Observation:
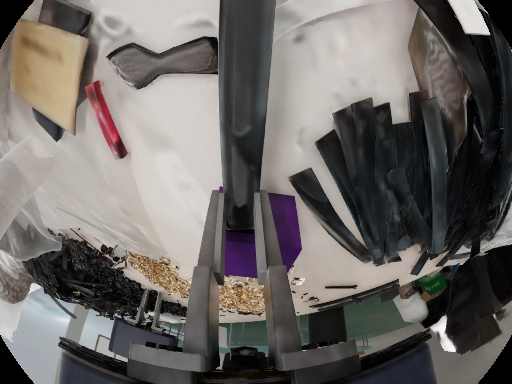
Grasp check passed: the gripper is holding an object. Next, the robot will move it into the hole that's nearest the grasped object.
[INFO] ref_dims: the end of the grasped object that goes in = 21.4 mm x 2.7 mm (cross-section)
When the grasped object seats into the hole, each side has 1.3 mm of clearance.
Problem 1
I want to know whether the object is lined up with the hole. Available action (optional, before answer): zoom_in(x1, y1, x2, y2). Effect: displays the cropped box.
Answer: zoom_in(180, 160, 290, 270)
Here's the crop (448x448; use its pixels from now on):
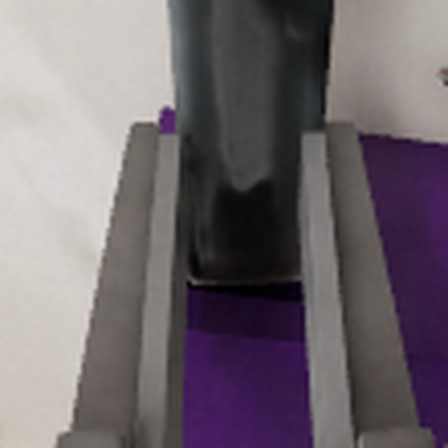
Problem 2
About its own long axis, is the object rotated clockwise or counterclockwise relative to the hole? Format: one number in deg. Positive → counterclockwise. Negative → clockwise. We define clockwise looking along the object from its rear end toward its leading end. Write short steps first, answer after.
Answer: Across its leading end, its midline runs from (188, 279) to (310, 275)
Matched to the hole, that would run from (189, 273) to (310, 281)
So it's rolled about 7° counterclockwise
Answer: 7
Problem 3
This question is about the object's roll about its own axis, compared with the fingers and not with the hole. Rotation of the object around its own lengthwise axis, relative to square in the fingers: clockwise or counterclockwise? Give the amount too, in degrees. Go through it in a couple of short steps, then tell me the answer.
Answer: Across its leading end, its midline runs from (188, 279) to (310, 275)
Square in the fingers, that would run from (188, 277) to (310, 277)
So it's rolled about 2° counterclockwise
Answer: 2 degrees counterclockwise
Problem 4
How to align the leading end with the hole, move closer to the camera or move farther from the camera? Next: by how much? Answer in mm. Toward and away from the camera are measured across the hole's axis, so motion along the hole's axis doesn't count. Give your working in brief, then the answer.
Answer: Leading end at (249, 277), hole at (247, 284)
Gap along the axis ≈ 1.4 mm
Pushed straight in, it lands at (248, 282)
Its miss has a component of 2.4 px farther from the camera
Scale that way ≈ 4.51 px/mm
Offset = 2.4 / 4.51 = 0.5 mm
Answer: 0.5 mm closer
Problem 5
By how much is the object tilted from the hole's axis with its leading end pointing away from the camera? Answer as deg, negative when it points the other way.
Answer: 1
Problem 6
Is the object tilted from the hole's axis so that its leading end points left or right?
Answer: Right
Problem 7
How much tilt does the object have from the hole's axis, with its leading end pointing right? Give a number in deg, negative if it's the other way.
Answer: 5
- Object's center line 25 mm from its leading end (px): (250, 179)
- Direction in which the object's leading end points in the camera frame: [-0.06, 0.73, 0.68]
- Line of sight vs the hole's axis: 37 degrees
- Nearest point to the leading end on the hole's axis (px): (248, 280)
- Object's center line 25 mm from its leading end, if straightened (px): (264, 178)
